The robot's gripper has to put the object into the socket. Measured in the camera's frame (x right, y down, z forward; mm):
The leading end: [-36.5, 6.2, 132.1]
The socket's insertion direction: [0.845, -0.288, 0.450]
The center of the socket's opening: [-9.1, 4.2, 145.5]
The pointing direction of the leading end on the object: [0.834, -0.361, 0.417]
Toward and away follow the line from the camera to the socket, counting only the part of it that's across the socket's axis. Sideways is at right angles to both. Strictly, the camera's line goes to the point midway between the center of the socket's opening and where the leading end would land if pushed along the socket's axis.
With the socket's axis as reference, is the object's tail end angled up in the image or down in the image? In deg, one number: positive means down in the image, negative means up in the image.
4

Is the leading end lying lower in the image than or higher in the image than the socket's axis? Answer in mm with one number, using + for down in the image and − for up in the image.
-6.9

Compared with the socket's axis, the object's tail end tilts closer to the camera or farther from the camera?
farther
